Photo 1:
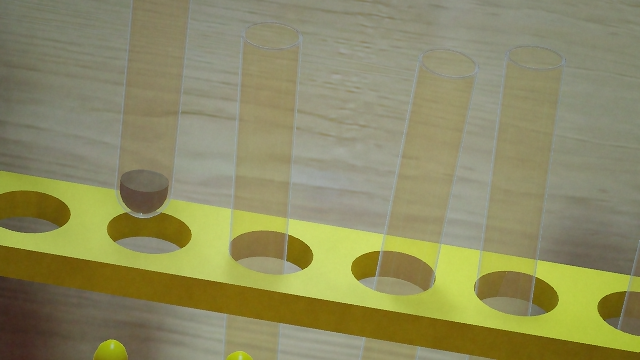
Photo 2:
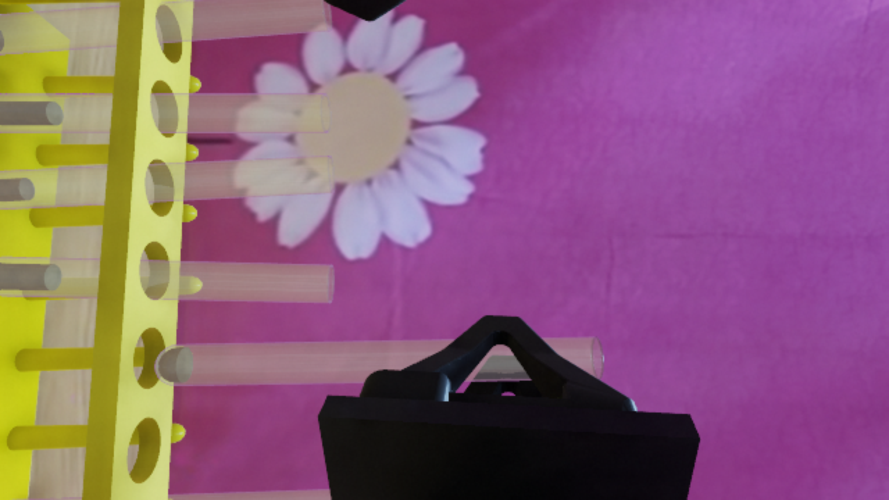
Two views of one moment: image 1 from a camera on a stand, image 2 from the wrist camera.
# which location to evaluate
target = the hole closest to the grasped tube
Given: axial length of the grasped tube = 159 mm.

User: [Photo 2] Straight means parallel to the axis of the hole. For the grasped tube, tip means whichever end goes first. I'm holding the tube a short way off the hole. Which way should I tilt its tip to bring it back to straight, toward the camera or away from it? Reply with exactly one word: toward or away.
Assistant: toward
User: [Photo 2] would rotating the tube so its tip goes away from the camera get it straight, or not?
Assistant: no
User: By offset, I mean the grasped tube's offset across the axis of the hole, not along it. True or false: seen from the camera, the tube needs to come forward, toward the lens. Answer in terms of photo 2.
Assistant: False
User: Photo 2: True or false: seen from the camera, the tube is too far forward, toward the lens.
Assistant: True
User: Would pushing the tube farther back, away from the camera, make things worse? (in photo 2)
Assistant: No
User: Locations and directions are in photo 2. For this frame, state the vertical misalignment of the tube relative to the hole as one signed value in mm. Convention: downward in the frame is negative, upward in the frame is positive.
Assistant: -2.7 mm
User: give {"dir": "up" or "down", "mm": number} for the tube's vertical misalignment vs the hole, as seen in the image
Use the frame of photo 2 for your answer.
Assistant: {"dir": "down", "mm": 2.7}
